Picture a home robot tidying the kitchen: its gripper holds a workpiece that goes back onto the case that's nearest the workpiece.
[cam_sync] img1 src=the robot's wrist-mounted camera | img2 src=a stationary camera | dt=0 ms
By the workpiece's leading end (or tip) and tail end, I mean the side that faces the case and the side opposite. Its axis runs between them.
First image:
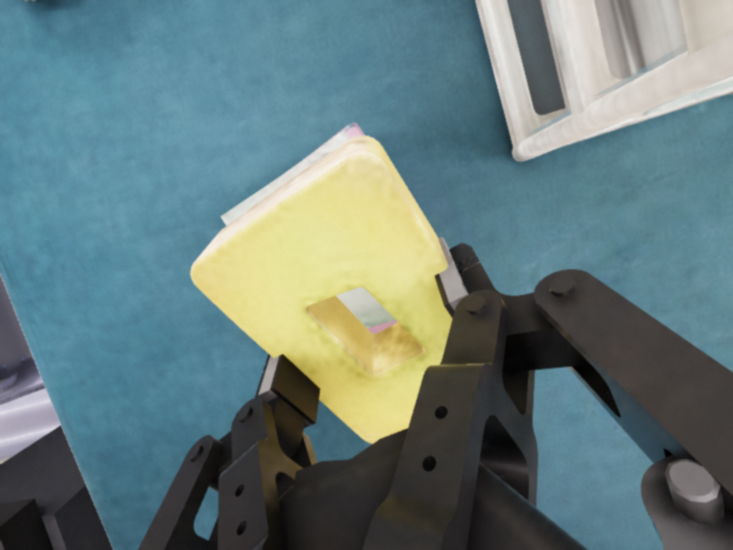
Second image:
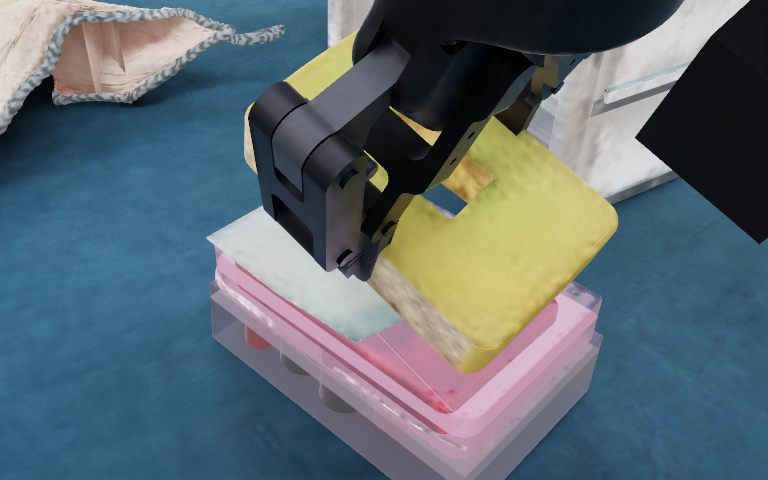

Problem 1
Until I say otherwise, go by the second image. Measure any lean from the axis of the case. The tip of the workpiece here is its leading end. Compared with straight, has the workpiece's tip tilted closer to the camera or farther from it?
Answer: Farther from the camera.

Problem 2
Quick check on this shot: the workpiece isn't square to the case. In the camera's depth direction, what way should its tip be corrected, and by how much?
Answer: Toward the camera, 22.4°

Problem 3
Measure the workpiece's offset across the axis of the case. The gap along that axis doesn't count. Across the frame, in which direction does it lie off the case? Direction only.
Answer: right

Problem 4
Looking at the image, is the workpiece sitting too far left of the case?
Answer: No

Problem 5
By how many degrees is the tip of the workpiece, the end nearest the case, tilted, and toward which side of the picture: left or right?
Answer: 8.2° to the left

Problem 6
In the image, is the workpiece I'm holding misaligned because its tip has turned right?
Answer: No

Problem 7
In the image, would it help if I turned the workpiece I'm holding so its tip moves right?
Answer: Yes
